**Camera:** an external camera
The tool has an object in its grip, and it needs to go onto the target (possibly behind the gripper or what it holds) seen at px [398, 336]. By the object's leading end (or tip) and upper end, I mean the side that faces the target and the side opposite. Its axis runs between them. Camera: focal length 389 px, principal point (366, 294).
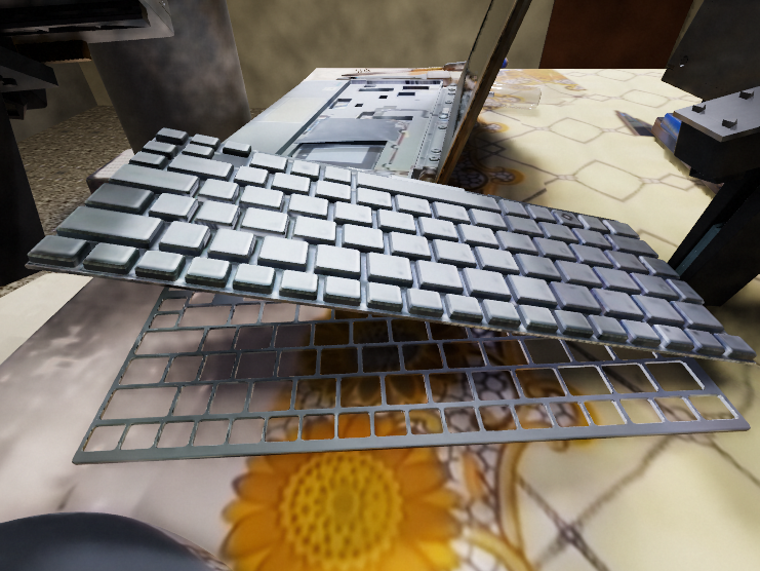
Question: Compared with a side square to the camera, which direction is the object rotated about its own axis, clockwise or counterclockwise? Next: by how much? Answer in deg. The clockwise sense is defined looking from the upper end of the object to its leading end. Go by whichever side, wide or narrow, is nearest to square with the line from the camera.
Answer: 18.9 degrees counterclockwise

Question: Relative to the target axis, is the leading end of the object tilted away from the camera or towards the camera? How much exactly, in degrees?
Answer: 2.2 degrees towards

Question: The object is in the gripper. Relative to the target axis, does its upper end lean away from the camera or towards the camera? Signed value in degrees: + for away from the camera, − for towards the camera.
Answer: 2.2

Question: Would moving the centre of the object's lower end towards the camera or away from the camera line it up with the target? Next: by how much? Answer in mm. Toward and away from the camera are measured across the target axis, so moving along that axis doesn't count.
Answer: 20.4 mm towards

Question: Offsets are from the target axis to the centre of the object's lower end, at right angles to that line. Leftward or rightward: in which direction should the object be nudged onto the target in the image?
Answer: Leftward

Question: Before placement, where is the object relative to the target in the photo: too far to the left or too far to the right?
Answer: It's too far to the right.

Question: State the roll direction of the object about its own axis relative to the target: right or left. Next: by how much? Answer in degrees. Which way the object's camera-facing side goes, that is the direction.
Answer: 0.4 degrees left
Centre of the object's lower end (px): (424, 235)
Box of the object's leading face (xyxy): [25, 132, 754, 365]
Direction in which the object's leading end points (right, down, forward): [-0.21, 0.73, 0.65]
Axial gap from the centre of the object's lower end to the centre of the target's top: 44.7 mm
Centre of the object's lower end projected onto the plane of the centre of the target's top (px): (418, 308)
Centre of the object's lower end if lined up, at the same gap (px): (401, 262)
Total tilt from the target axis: 14.0 degrees
